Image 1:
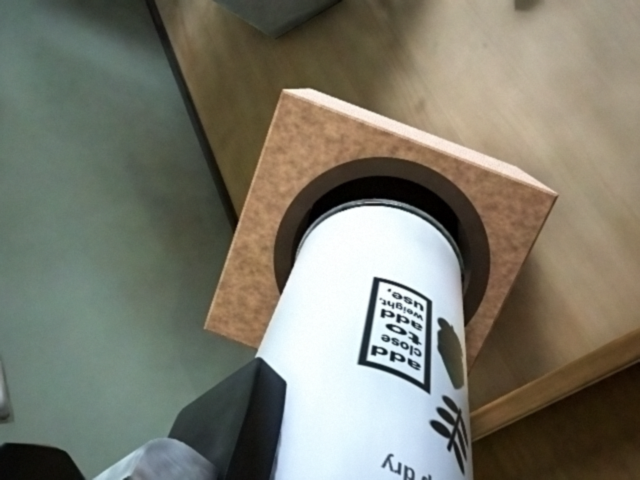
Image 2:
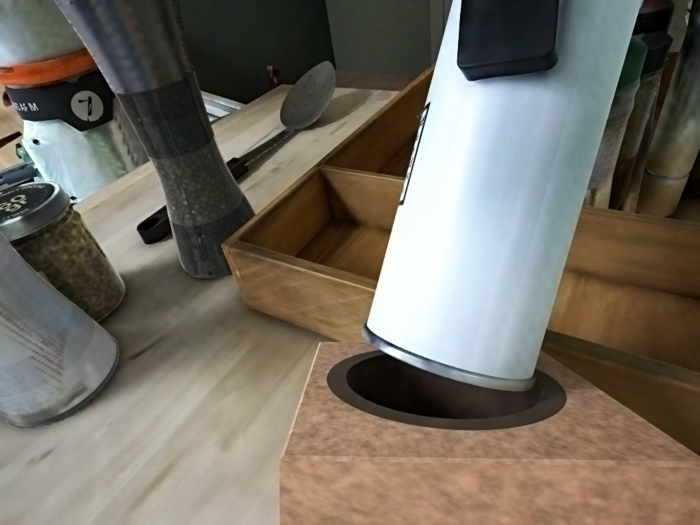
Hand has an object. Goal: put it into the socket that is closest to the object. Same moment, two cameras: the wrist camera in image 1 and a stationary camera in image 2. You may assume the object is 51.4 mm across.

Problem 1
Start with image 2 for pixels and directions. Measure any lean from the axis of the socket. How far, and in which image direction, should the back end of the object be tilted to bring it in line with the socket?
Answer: 14° to the left

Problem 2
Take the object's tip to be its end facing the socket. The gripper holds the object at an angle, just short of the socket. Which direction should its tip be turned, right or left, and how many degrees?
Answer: Right, 14 degrees

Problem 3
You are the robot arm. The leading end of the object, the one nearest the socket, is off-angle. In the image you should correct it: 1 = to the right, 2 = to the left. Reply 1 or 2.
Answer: 1

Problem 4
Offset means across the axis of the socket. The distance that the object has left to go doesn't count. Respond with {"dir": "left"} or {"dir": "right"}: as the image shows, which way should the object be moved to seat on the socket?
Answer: {"dir": "left"}

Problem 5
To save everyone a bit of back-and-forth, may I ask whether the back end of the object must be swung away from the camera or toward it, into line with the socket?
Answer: Toward

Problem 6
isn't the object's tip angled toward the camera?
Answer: yes

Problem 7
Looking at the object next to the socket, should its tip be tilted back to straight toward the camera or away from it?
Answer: Its tip should be tilted back away from the camera.
